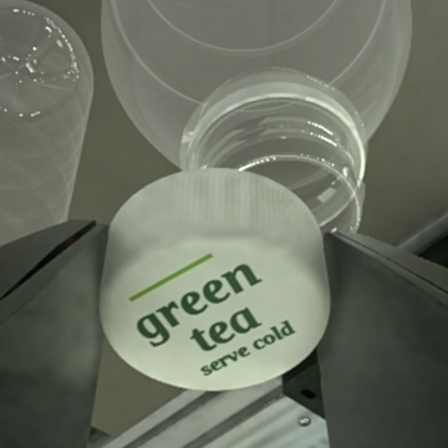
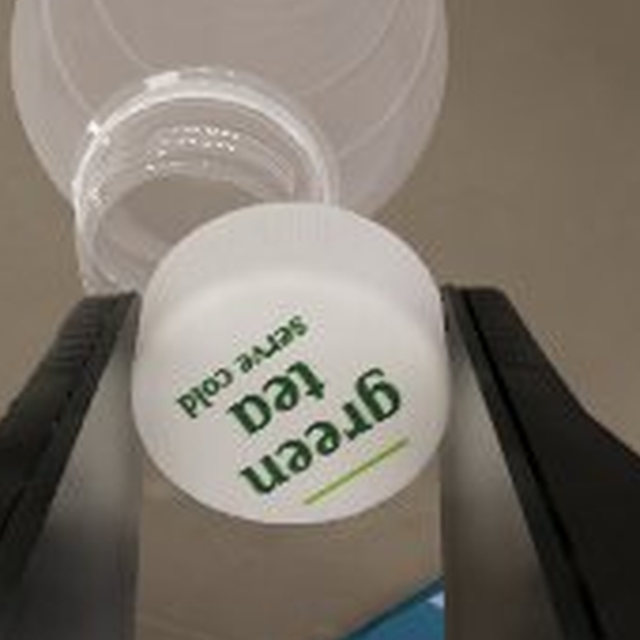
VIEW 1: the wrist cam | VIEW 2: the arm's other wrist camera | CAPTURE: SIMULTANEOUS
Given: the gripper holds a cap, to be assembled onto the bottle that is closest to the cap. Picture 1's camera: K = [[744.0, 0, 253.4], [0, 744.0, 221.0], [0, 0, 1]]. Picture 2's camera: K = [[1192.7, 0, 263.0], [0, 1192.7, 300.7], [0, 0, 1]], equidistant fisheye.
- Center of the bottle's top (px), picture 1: [282, 218]
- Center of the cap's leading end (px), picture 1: [214, 256]
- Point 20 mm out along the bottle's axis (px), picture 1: [296, 313]
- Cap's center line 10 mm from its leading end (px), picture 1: [215, 307]
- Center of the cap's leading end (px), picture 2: [291, 335]
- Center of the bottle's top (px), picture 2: [192, 265]
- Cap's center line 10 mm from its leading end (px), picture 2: [291, 397]
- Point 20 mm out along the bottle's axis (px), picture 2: [173, 375]
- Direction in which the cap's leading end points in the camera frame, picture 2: [0.02, -0.55, 0.84]
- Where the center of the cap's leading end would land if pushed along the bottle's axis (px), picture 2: [293, 278]
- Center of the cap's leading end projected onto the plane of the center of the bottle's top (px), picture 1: [213, 207]

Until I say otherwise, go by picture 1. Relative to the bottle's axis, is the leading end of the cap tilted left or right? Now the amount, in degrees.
1° right

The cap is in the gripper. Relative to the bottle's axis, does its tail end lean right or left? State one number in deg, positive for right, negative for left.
-1

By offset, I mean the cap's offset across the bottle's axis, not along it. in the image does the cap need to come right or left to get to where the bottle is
right

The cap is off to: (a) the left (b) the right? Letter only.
a

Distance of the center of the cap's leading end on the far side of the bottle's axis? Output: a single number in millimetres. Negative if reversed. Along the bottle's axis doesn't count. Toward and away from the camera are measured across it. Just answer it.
-3

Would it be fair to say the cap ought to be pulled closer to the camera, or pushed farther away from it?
pushed

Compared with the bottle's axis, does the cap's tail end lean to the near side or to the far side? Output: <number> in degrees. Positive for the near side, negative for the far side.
1

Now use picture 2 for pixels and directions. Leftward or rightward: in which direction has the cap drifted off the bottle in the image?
Rightward

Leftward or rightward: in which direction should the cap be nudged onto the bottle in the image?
Leftward
